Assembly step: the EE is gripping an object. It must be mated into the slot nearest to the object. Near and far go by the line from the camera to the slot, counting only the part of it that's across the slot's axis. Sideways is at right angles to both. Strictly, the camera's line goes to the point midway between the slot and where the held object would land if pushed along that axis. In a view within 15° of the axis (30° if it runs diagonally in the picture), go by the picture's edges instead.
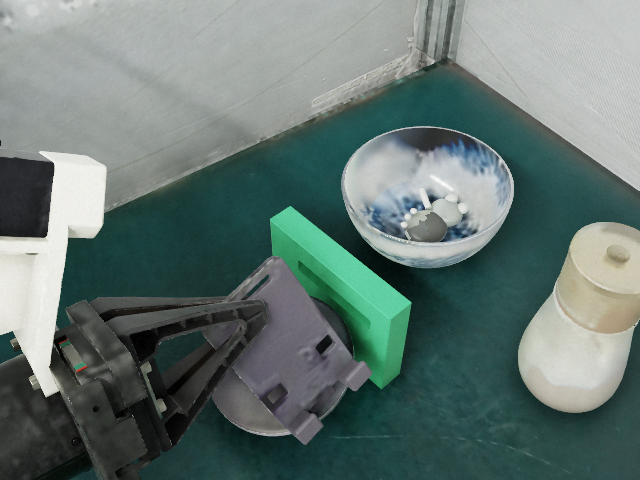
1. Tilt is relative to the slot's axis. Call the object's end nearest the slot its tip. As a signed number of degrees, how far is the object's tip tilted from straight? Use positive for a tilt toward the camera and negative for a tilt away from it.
+12.1°

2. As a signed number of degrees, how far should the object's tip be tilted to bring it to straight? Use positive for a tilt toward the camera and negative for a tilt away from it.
-12.1°

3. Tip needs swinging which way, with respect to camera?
Away from the camera.

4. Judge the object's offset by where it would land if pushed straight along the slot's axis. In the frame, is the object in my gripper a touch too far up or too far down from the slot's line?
down

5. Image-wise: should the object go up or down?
Up

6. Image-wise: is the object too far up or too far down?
Too far down

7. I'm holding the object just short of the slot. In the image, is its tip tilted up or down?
Up

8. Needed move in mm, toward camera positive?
5.9 mm
